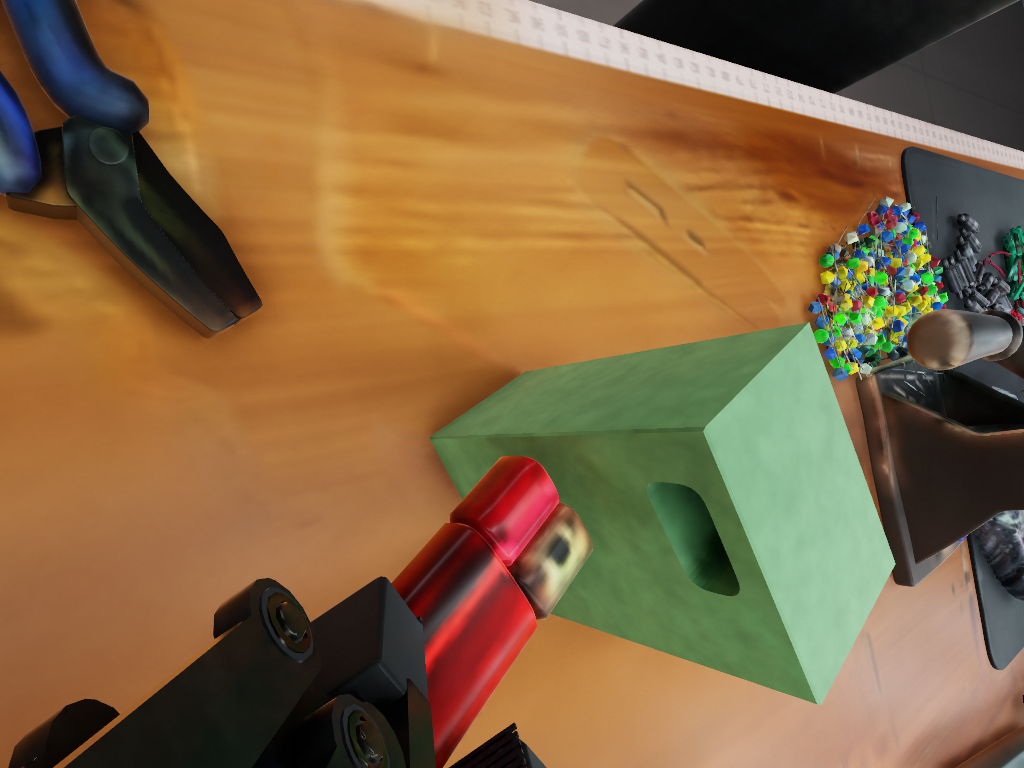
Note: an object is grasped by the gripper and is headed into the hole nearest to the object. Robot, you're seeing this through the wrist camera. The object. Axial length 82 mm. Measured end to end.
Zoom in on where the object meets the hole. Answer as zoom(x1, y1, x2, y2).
zoom(220, 138, 850, 768)
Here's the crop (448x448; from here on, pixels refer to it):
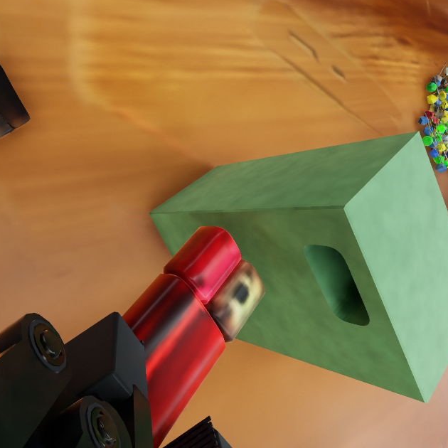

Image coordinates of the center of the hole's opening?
(336, 285)

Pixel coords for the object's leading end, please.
(235, 256)

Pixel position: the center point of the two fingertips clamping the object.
(138, 395)

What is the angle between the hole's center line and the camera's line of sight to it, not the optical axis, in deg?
53.6

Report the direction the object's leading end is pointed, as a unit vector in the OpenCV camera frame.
[0.57, -0.57, 0.59]

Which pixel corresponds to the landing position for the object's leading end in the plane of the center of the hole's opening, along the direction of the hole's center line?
(266, 229)

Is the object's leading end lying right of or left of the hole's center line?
left

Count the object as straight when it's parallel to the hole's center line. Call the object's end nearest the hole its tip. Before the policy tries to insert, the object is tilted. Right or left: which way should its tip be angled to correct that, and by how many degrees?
Right, 9.1 degrees

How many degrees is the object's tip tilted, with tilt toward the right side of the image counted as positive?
-9.1°
